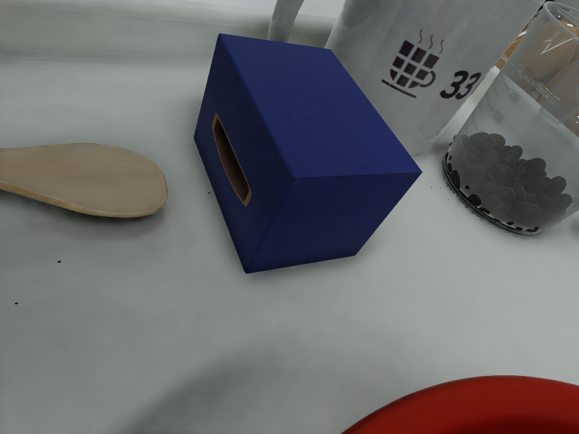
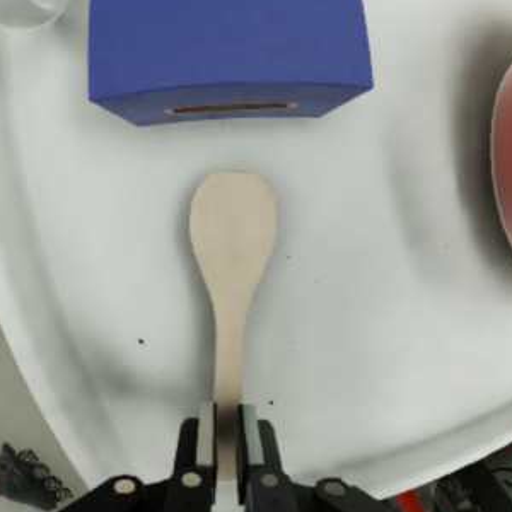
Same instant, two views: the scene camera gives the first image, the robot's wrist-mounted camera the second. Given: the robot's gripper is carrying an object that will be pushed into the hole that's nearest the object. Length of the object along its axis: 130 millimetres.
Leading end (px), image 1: x=166, y=187
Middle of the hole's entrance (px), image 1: x=229, y=160
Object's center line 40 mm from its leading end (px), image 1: x=28, y=171
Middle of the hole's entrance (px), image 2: x=231, y=107
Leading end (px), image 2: x=235, y=170
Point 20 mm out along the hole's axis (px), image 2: x=235, y=170
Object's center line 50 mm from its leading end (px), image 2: x=230, y=313
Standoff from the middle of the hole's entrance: 19.7 mm
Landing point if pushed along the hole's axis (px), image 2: x=231, y=114
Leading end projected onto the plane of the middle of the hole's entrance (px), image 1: x=221, y=184
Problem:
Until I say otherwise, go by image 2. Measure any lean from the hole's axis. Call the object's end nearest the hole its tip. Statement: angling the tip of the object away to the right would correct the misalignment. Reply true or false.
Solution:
false
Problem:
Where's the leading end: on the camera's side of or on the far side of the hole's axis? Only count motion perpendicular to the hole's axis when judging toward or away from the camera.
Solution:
Far side
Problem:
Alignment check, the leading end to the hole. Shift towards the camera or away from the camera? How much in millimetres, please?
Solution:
Towards, 11.7 mm
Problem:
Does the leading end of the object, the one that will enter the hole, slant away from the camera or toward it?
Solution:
away
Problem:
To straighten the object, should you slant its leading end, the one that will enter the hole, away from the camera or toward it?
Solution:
toward
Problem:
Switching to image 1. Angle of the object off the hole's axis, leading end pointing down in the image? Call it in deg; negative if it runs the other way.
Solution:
9
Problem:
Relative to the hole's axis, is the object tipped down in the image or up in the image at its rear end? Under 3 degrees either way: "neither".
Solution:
Up
